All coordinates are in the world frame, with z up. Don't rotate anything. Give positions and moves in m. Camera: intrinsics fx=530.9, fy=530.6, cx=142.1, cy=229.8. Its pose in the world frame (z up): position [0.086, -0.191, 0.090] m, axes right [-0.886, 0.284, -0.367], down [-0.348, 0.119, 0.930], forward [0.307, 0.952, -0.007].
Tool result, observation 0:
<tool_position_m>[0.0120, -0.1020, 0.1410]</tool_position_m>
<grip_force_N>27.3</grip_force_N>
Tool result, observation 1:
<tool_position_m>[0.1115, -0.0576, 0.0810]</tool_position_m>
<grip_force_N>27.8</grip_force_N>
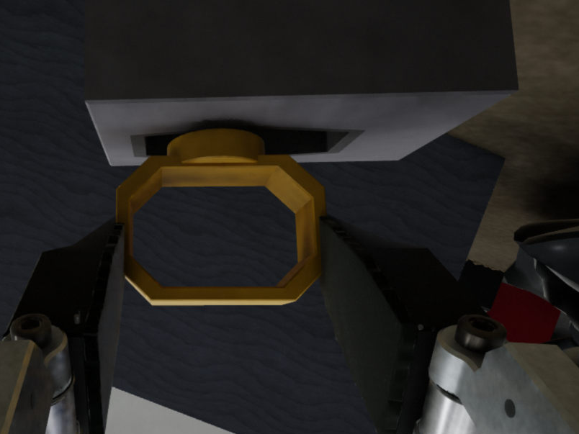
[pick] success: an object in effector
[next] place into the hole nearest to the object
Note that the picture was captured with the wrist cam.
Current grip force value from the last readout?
27.8 N

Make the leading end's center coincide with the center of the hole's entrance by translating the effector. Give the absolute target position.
[0.1079, -0.0459, 0.0760]
